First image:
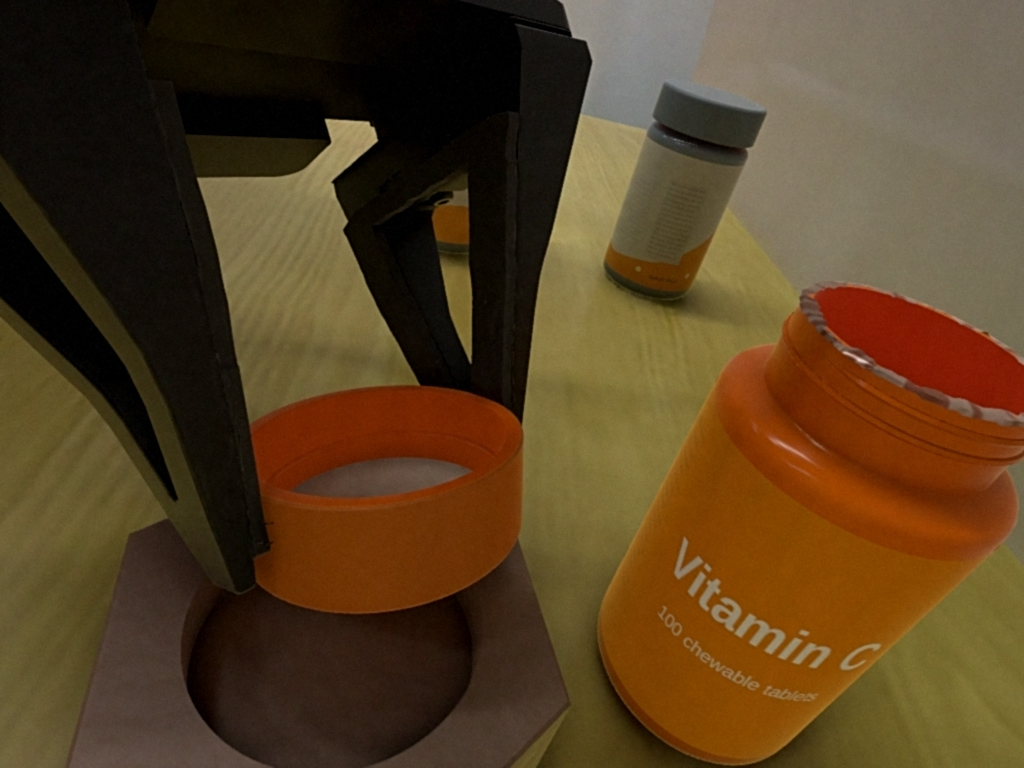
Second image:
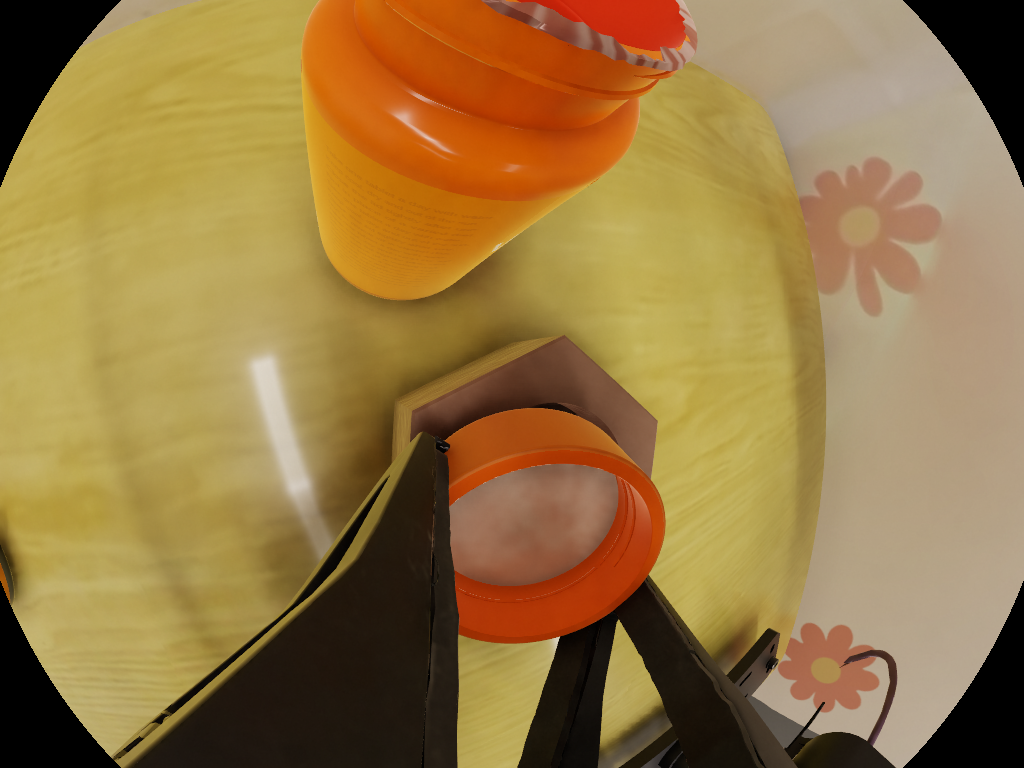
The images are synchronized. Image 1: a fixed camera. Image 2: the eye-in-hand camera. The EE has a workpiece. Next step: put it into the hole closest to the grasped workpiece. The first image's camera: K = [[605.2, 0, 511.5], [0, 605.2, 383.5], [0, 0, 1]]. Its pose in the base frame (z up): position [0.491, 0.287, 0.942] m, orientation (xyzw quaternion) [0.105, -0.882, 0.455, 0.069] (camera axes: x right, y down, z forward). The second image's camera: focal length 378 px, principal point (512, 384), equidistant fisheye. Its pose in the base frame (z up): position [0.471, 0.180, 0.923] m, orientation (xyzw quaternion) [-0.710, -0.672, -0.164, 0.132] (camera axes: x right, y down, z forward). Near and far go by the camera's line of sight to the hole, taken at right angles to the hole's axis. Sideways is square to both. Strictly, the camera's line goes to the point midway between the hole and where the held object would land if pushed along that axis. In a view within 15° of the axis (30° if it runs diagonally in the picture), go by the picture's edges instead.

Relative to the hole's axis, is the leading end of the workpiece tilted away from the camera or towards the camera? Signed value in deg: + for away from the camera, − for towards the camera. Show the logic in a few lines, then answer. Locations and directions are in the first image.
If it were straight, the workpiece would be seen about 40° from end-on
It's seen about 58° from end-on
Its tail end leans 58 - 40 = 18° away from the camera, so its leading end points towards the camera
Answer: -18
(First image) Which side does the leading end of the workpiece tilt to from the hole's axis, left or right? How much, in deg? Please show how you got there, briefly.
Leading end at (387, 524)
10 mm back along its center line: (383, 476)
If it were straight, that would be at (393, 487)
The difference has a component of 10.4 px left
At about 5.73 px/mm, that's 10.4 / 5.73 = 1.8 mm
Its tail end leans asin(1.8 / 10) = 10° that way, so its leading end points right
Answer: right, 10°
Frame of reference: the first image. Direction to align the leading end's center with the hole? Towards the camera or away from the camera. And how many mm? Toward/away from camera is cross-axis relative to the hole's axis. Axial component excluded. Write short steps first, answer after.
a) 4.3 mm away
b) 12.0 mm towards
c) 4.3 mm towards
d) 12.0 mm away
The first image: leading end at (387, 524), hole at (342, 614)
The second image: leading end at (523, 510), hole at (550, 498)
Let g be the gap along the axis, d the offset away from the first image's camera, and s the offset to the right in the first image
s ≈ 5.9 mm
In the first image it looks 15.6 mm out along the axis: 0.53 g + 0.85 d - 0.04 s = 15.6
In the second image it looks -3.8 mm out along the axis: 0.58 g - 0.52 d - 0.62 s = -3.8
Solving: g = 10.6 mm, d = 12.0 mm
Answer: b
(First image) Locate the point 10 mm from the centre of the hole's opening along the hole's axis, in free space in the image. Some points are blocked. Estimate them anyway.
(346, 580)
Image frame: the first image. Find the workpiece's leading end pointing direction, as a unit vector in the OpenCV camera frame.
[0.00, 0.94, 0.34]
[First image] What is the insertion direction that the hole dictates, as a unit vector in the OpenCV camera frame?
[-0.22, 0.79, 0.58]
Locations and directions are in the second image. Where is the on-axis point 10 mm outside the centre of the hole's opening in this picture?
(571, 510)
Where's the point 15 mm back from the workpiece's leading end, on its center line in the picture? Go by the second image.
(538, 555)
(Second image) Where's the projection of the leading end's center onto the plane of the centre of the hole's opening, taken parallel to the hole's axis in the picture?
(504, 496)
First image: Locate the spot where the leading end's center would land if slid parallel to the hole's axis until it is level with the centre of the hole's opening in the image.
(382, 559)
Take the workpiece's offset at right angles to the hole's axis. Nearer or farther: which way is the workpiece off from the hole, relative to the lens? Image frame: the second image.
Nearer
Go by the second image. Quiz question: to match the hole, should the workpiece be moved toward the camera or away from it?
Away from it
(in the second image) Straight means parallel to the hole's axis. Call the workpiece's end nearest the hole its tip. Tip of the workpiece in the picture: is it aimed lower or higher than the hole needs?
higher
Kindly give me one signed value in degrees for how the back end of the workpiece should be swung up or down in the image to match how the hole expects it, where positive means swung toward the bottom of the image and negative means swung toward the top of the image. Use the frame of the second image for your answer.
-20°
